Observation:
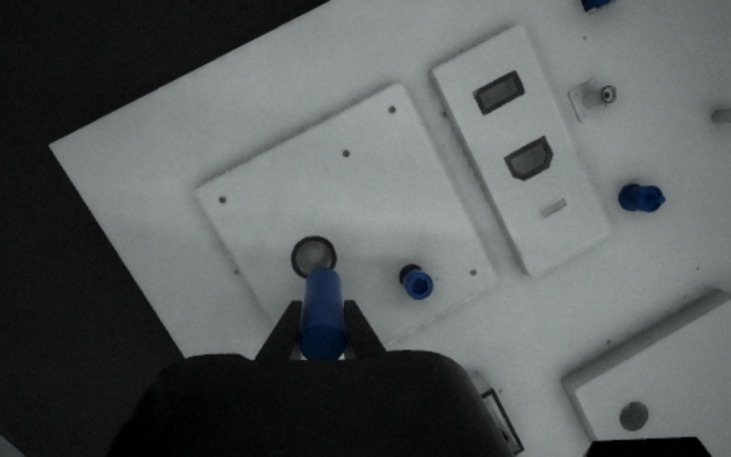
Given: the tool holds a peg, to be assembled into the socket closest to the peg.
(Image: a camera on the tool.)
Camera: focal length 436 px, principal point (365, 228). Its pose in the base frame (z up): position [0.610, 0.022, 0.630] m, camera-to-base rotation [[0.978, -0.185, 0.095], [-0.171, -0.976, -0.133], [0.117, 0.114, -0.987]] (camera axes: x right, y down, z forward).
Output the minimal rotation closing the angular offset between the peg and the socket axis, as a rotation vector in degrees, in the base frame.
[-11, 3, 0]

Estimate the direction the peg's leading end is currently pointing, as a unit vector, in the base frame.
[0.06, 0.18, -0.98]

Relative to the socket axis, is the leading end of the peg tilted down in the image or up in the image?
up

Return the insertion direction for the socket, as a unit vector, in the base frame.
[0.00, 0.00, -1.00]

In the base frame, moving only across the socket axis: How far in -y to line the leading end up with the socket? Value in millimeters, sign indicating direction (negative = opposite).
-9.3

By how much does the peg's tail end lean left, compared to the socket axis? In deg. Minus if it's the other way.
1

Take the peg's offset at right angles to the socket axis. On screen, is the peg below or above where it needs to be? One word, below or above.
below

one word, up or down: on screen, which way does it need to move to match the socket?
up

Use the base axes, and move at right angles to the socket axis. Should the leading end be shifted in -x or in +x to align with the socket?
-x
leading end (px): (323, 283)
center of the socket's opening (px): (313, 258)
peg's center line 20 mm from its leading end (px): (323, 303)
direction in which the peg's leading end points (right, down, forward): [-0.09, -0.30, 0.95]
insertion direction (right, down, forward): [-0.12, -0.11, 0.99]

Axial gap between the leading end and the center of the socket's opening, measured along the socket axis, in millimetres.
Unclear when looking along the axis: probably 7 to 29 mm. A side view would help.
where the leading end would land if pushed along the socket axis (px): (322, 276)
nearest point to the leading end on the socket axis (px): (313, 264)
